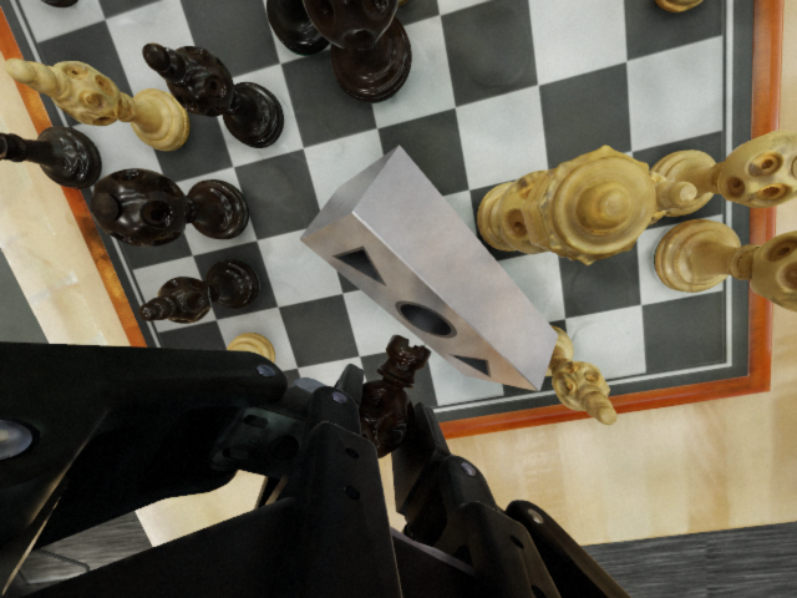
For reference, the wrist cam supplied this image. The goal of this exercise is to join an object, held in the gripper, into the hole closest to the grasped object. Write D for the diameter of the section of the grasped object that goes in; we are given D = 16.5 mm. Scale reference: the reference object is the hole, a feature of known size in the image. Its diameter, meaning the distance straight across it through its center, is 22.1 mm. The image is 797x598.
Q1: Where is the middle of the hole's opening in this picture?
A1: [425, 320]

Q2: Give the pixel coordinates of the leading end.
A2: [412, 342]

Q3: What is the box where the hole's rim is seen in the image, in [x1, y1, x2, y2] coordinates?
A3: [400, 304, 451, 335]

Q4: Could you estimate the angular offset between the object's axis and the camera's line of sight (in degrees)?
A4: 85.4

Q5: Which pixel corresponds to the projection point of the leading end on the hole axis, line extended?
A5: [413, 343]

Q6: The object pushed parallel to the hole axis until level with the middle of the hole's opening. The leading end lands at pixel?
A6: [424, 318]

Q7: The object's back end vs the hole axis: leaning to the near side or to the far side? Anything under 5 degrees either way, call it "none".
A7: Far side

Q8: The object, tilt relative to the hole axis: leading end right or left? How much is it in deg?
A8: 2.9 degrees left

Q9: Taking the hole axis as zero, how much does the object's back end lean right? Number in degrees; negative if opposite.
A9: +2.9

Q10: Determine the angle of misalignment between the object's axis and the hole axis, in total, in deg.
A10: 11.5
